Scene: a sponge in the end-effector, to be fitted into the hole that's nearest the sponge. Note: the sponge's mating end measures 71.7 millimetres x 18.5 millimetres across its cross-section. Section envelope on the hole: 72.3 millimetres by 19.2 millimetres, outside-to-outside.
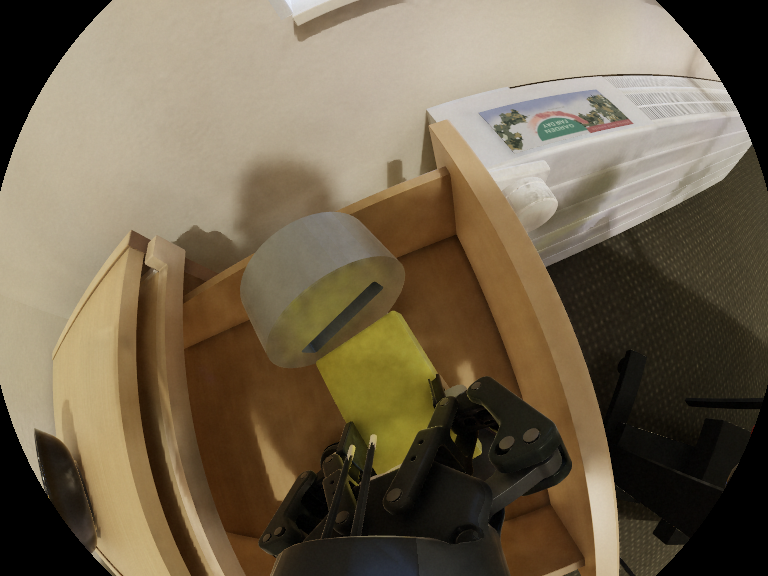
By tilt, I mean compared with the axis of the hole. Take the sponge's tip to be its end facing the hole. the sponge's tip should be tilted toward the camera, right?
no
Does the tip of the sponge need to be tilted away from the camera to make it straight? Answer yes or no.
yes
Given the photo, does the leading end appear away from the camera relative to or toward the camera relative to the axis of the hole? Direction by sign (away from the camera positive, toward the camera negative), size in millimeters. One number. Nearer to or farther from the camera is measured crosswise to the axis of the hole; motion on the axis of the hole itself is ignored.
14.3
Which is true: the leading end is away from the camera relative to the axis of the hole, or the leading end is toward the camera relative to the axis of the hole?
Away
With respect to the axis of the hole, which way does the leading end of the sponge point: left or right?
Right
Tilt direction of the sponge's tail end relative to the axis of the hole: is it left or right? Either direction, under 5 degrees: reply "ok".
Left
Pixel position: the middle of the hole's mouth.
(341, 320)
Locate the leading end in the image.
(356, 337)
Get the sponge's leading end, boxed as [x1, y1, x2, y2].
[314, 308, 400, 361]
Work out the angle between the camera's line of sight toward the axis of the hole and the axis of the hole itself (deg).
66 degrees
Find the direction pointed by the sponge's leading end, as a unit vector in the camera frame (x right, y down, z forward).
[-0.50, -0.79, 0.35]
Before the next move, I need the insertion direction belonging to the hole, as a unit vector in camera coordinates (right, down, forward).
[-0.60, -0.69, 0.41]
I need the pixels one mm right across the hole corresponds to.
1.4
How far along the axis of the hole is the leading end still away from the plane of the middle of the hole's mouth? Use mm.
11.5 mm
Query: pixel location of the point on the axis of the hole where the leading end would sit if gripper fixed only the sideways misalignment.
(350, 332)
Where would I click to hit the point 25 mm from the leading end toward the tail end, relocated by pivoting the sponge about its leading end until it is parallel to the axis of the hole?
(376, 364)
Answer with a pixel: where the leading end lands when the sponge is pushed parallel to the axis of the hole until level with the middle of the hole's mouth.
(347, 325)
